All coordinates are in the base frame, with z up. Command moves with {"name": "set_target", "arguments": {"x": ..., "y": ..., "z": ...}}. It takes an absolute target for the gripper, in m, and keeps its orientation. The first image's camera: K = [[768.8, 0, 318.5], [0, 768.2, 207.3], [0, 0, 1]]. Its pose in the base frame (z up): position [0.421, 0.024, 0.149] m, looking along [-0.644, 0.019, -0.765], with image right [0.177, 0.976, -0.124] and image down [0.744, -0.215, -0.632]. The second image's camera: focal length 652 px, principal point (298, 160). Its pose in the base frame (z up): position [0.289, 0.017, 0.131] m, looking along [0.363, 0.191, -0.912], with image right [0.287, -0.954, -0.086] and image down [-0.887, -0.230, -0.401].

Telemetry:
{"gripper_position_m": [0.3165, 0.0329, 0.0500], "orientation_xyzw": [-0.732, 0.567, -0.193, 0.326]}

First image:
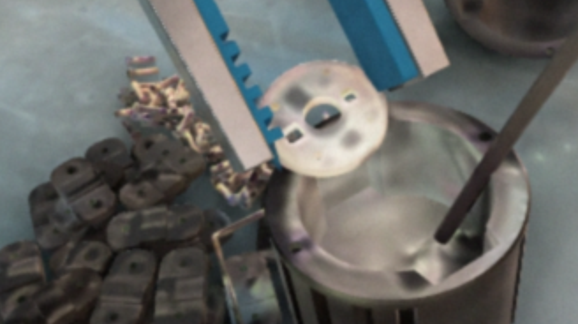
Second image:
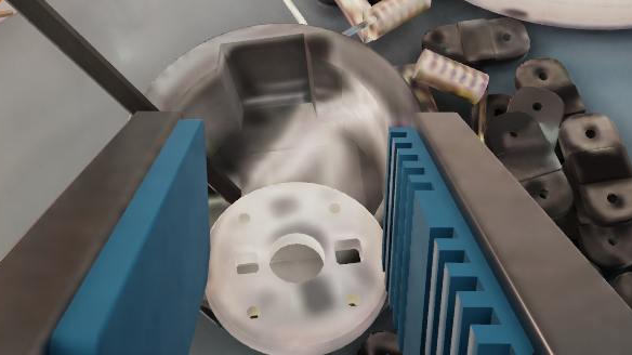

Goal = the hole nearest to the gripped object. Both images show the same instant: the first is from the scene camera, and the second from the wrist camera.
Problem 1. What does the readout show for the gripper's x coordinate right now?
0.3165
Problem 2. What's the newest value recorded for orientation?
[-0.732, 0.567, -0.193, 0.326]
